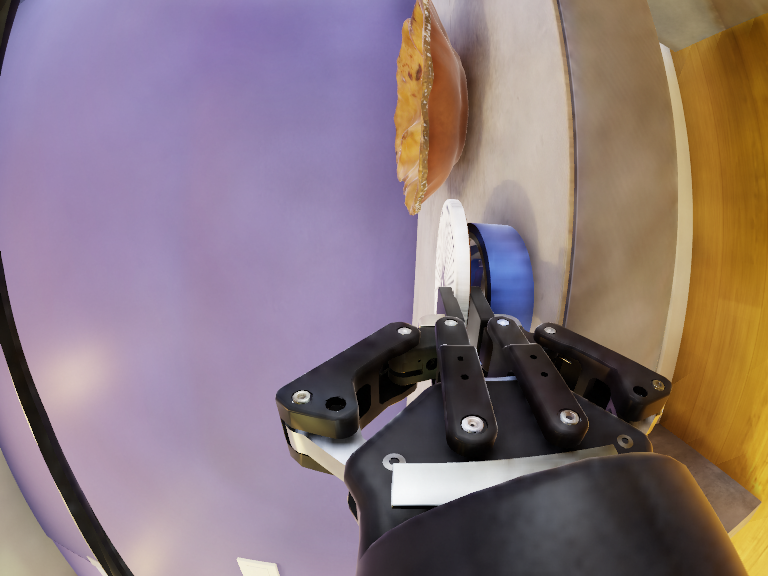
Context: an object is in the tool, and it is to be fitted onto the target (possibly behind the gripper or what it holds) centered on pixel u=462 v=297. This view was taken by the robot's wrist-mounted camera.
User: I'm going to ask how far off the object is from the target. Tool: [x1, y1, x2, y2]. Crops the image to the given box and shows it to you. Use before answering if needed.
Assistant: [310, 130, 590, 410]
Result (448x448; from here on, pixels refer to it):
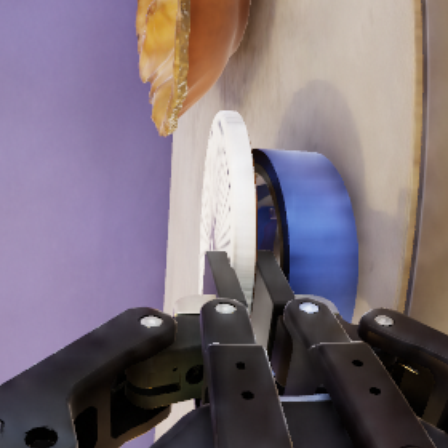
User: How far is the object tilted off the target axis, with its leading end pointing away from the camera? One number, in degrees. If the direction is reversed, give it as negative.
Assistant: -7
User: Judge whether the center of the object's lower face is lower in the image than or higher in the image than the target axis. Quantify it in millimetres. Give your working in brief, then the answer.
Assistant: Leading end at (232, 247), target at (244, 267)
Gap along the axis ≈ 6.6 mm
Pushed straight on, it lands at (248, 247)
Its miss has a component of 20.2 px up in the image
Scale that way ≈ 2.54 px/mm
Offset = 20.2 / 2.54 = 8.0 mm
Answer: higher, 8.0 mm
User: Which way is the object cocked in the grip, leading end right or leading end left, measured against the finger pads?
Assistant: right
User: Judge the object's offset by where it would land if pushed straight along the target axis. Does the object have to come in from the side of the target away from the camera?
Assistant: No
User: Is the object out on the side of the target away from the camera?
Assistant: No
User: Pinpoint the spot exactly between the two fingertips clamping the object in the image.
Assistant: (235, 278)
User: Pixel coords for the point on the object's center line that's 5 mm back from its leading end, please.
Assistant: (219, 246)
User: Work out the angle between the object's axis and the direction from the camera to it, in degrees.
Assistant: 81°
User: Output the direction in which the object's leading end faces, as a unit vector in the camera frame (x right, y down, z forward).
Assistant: [1.00, 0.03, -0.06]
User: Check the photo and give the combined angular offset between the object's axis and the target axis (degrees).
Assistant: 7°
